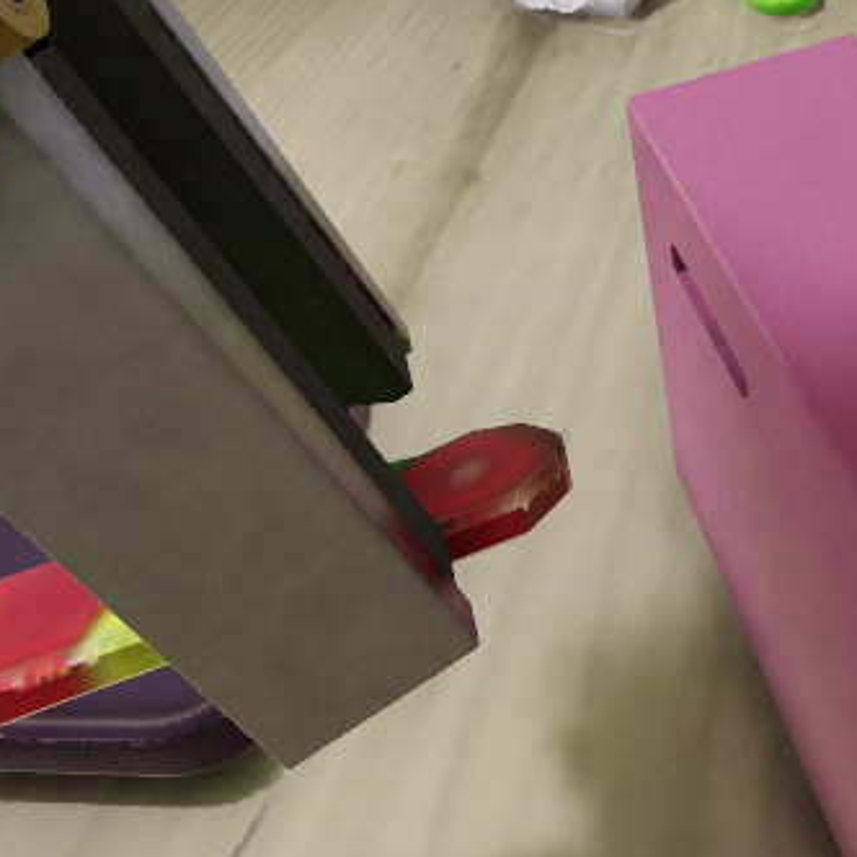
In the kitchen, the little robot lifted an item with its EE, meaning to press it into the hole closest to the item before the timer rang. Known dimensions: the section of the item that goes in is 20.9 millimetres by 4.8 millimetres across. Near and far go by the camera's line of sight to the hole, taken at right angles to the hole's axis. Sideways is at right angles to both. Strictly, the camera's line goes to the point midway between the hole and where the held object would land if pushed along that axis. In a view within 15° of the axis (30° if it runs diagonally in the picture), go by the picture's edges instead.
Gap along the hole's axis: 20.5 mm
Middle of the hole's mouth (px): [706, 318]
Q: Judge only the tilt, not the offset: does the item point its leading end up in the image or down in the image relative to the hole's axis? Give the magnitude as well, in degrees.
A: Up, 1°
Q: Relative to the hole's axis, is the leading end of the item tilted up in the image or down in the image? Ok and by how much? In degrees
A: Up, 1°
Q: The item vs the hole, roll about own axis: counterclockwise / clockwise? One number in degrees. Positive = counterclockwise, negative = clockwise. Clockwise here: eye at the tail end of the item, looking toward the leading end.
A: 30
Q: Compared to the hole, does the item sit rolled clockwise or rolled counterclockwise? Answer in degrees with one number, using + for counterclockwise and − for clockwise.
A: 30
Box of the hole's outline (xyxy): [671, 244, 747, 400]
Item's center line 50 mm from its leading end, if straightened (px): [145, 591]
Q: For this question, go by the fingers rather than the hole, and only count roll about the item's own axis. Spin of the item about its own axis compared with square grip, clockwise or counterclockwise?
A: Counterclockwise
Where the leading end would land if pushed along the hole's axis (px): [735, 404]
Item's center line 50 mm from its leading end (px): [146, 599]
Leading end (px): [570, 456]
